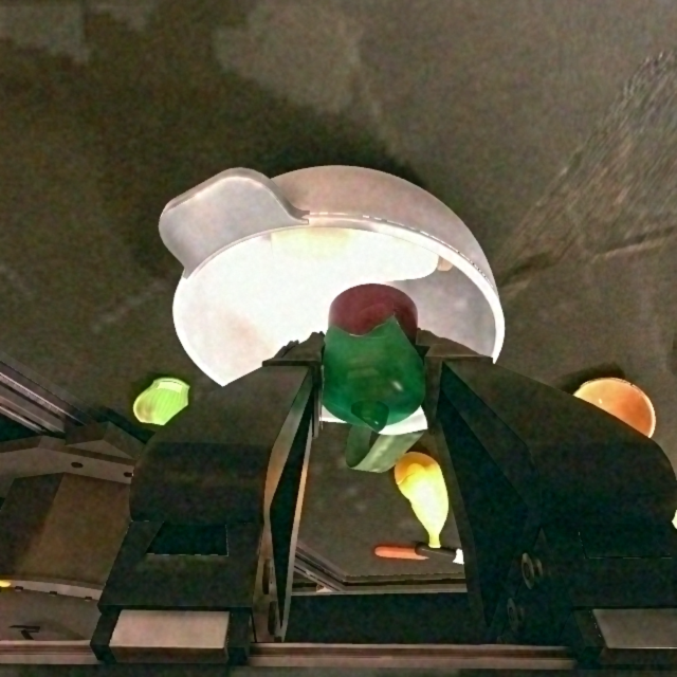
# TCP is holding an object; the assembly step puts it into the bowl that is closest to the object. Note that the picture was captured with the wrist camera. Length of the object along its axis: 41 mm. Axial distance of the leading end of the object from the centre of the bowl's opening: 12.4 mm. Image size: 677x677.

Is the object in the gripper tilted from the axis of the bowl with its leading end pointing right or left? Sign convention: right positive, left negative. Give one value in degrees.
0

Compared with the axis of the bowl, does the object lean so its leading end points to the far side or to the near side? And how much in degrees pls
Far side, 5°

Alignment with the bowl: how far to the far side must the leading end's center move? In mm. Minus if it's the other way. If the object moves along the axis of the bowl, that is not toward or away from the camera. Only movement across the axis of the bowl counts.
34

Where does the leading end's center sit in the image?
(372, 315)

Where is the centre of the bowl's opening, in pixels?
(336, 346)

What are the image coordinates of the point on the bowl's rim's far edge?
(336, 419)

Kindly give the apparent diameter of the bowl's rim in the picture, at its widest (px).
313 px

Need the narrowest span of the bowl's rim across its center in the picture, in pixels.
190 px

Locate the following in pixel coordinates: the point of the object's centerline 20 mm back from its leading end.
(371, 365)

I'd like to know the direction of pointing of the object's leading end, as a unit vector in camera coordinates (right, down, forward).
[0.06, -0.74, 0.67]

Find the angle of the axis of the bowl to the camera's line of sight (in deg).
54°

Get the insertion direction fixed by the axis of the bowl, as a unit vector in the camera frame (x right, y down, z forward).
[0.06, -0.80, 0.60]

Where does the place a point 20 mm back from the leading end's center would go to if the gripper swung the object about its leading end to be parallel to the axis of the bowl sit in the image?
(371, 369)

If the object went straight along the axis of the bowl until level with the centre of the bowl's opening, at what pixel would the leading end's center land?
(373, 285)
